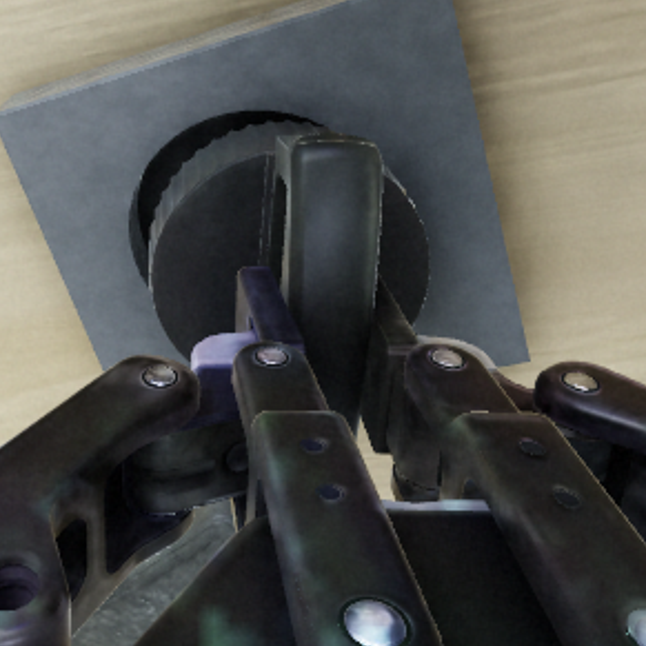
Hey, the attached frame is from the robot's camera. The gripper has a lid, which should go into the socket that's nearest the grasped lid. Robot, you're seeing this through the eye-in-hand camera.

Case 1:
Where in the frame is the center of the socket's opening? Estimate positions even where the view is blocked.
(257, 236)
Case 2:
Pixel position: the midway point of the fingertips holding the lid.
(304, 309)
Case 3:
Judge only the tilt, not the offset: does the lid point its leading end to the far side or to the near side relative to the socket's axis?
Far side
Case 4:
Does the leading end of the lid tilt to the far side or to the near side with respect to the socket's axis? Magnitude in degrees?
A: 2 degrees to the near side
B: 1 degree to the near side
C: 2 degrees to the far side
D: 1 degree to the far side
C
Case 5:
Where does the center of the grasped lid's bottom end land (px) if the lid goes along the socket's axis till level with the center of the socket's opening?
(278, 233)
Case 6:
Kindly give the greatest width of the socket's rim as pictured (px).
265 px
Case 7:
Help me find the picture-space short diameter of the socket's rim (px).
236 px
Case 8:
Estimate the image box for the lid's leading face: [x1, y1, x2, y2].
[149, 119, 407, 353]
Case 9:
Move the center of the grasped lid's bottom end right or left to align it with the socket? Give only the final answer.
Left
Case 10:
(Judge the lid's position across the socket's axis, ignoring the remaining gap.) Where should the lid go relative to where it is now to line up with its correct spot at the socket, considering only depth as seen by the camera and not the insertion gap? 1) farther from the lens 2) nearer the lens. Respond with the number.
1
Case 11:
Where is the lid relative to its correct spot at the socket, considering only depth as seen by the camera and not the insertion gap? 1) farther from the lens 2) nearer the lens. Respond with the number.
2
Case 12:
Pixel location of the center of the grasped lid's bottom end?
(277, 243)
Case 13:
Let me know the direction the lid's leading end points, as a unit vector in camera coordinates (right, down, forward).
[0.01, -0.38, 0.93]
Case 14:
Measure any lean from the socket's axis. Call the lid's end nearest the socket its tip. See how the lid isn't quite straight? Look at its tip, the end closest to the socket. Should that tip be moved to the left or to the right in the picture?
Right
